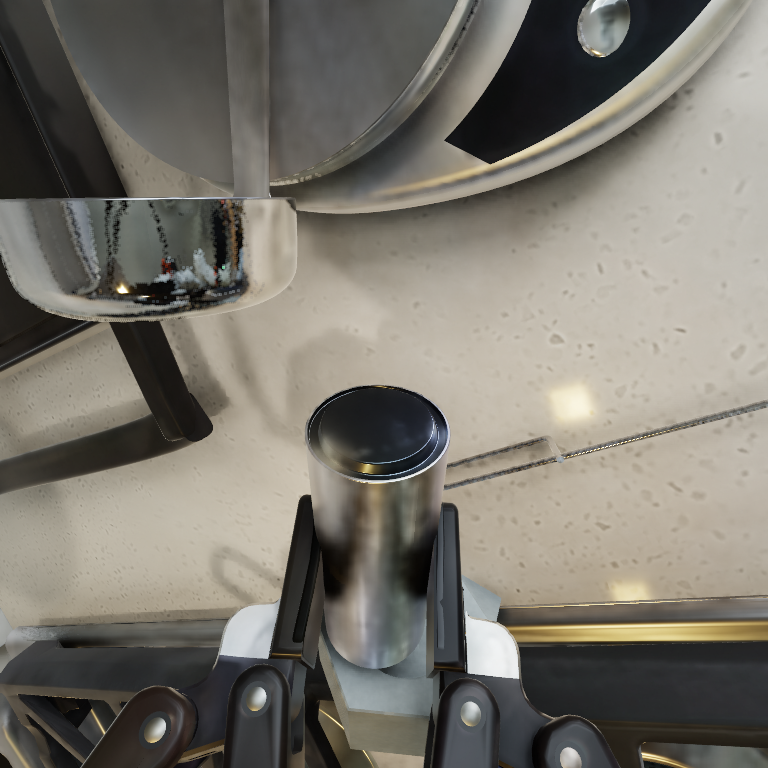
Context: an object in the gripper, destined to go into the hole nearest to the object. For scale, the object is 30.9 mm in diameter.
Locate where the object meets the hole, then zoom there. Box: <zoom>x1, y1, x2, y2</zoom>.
<zoom>150, 330, 570, 750</zoom>
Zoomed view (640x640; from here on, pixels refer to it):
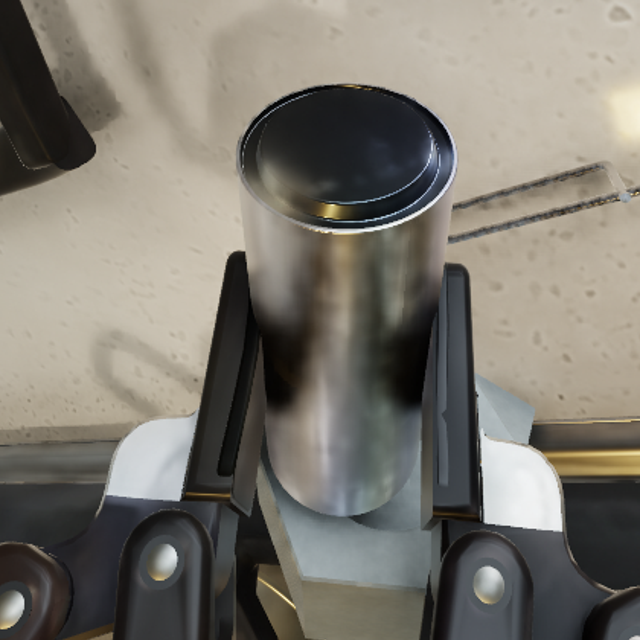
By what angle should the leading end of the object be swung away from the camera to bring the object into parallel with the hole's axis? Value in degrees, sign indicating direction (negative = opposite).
-1
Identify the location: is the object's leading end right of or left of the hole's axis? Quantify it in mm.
left, 9 mm
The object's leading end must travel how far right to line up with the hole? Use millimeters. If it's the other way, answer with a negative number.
9
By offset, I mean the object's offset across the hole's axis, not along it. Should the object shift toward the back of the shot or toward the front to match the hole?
Toward the back
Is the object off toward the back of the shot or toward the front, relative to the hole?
Toward the front
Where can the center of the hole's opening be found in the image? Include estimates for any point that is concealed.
x=388, y=448
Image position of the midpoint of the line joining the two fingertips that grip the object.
x=349, y=274
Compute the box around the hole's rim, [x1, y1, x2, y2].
[312, 378, 464, 530]
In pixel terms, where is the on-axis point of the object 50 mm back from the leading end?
x=345, y=279
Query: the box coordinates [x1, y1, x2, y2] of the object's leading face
[267, 366, 418, 516]
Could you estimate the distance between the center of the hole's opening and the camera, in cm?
17.1 cm
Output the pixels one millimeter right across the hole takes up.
4.8
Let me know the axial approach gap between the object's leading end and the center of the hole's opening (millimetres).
5 mm
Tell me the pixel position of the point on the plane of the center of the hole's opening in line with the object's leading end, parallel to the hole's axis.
x=343, y=448
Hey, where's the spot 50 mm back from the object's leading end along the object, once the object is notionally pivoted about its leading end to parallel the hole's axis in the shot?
x=345, y=276
